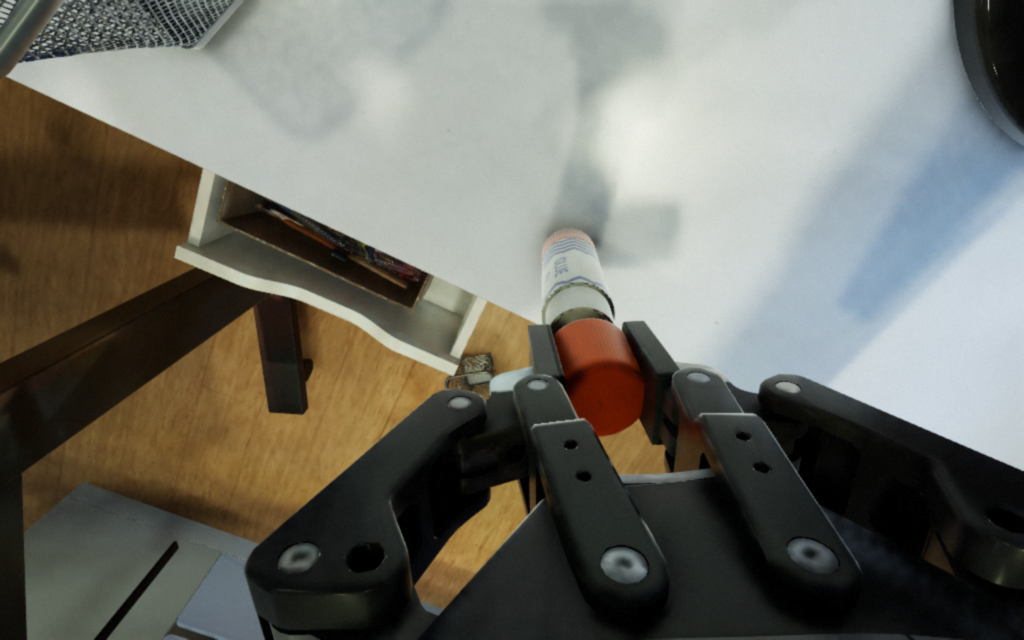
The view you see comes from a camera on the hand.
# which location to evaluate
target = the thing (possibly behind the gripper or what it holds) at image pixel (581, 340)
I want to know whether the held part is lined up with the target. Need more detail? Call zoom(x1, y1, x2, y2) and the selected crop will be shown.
zoom(500, 260, 660, 420)
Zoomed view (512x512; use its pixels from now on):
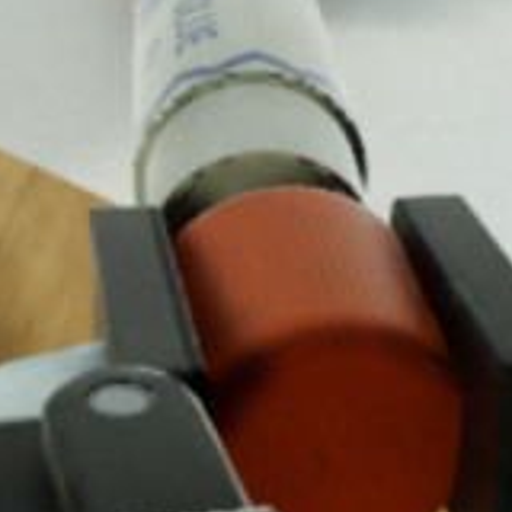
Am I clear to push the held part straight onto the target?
Not yet. Tilt the held part's rear end 5 degrees to the left and 6 degrees toward the viewer, pivoting on its leading end. Move the held part 1 mm to the left and 2 mm toward the viewer. Then guide it straight on.
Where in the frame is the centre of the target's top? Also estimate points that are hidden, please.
[261, 256]
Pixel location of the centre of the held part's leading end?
[278, 304]
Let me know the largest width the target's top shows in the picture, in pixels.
231 px
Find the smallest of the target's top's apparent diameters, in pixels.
204 px
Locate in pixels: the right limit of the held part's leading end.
[412, 277]
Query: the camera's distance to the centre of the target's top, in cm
17.4 cm
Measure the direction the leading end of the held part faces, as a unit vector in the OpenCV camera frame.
[-0.05, -0.48, 0.87]
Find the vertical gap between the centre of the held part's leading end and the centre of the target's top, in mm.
6 mm
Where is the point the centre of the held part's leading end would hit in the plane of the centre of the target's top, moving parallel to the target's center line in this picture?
[273, 275]
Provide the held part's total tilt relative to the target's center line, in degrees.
8 degrees
